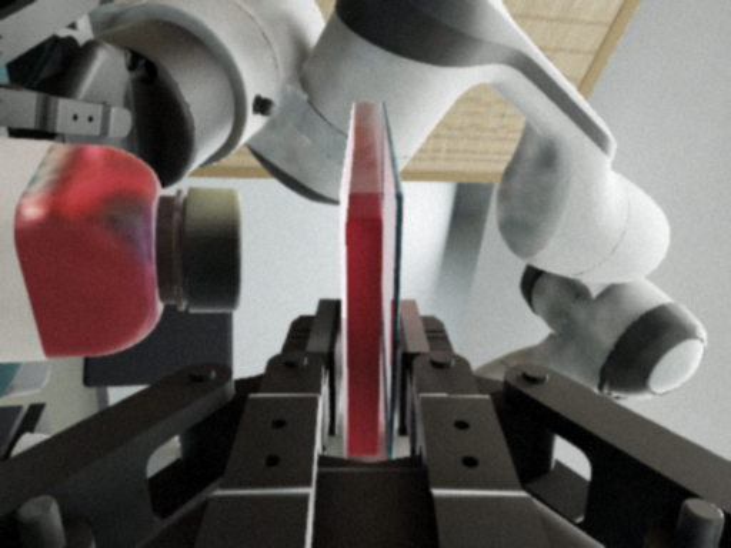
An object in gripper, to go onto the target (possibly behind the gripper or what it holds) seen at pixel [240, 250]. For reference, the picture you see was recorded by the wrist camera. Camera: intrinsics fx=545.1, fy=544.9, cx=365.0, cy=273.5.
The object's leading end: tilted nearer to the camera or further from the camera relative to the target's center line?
Further
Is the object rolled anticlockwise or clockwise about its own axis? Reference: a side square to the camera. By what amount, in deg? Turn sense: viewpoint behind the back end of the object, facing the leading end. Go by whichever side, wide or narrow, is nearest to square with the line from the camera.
24° anticlockwise
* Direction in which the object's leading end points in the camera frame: [-1.00, -0.01, 0.00]
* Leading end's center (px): (349, 256)
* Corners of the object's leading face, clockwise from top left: (353, 101), (354, 282), (344, 491), (339, 195)
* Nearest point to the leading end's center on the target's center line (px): (343, 252)
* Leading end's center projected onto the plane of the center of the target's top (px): (241, 255)
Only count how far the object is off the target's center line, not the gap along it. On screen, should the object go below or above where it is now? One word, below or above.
above
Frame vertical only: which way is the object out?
Toward the bottom
